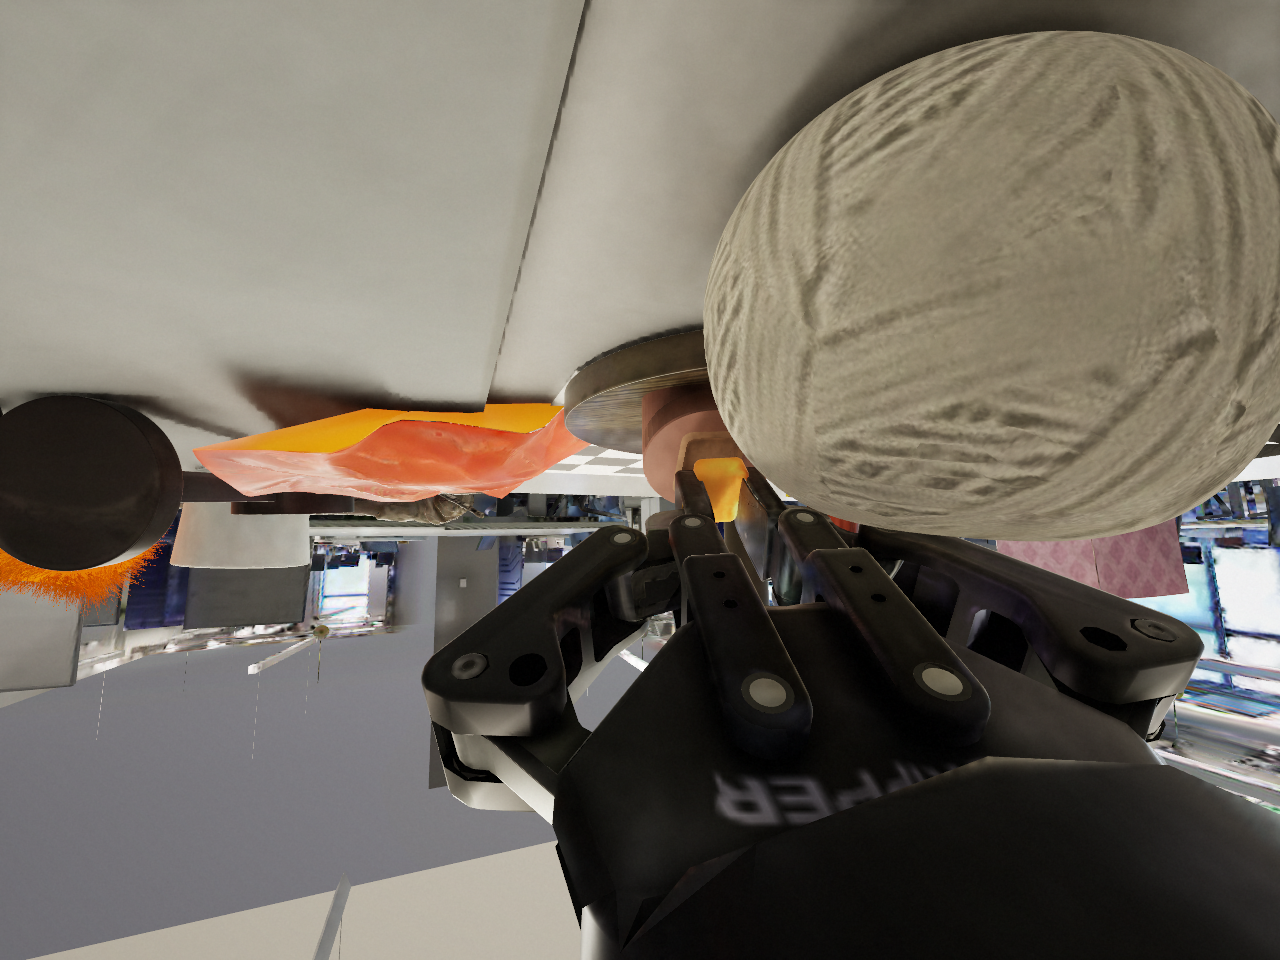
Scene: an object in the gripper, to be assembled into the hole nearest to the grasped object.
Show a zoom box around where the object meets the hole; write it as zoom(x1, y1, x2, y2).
zoom(630, 390, 770, 530)
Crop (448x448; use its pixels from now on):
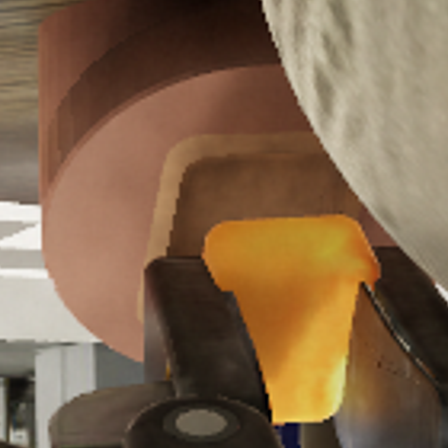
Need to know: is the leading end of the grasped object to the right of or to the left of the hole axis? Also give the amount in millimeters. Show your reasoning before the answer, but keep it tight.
Leading end at (267, 288), hole at (252, 236)
Gap along the axis ≈ 9.2 mm
Pushed straight in, it lands at (257, 232)
Its miss has a component of 5.5 px to the right
Scale that way ≈ 8.97 px/mm
Offset = 5.5 / 8.97 = 0.6 mm
Answer: Right, 0.6 mm
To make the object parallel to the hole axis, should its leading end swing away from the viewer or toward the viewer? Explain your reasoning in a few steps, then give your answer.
If it were straight, the object would be seen about 44° from end-on
It's seen about 38° from end-on
Its back end leans 44 - 38 = 6° toward the viewer, so its leading end points away from the viewer
Answer: Toward
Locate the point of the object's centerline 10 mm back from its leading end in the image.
(283, 346)
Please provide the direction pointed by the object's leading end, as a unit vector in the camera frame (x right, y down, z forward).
[-0.04, -0.60, 0.80]
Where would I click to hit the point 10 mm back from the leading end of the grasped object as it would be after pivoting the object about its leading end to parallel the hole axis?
(279, 354)
